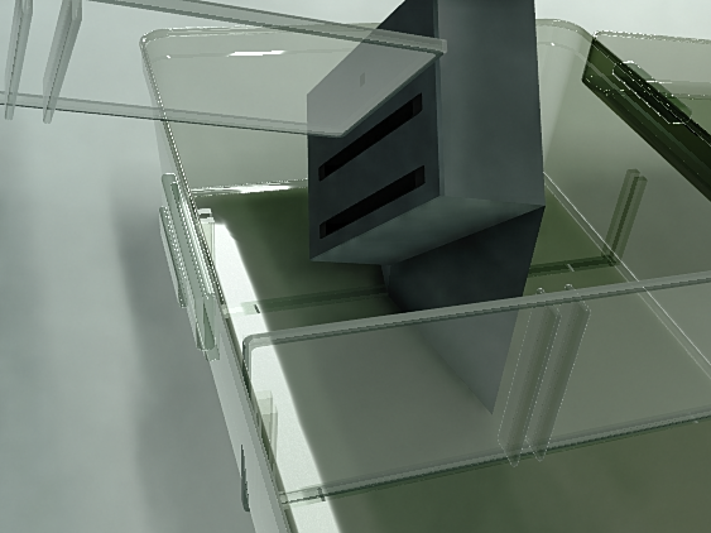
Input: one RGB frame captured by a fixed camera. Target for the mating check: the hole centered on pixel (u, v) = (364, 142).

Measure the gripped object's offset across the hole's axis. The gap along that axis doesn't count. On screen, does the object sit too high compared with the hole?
Yes

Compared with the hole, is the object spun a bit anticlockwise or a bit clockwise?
anticlockwise

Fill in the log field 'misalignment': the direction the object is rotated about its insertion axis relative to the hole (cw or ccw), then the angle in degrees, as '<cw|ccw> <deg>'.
ccw 1.6

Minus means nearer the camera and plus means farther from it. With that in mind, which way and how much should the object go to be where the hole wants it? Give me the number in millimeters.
+19.4 mm
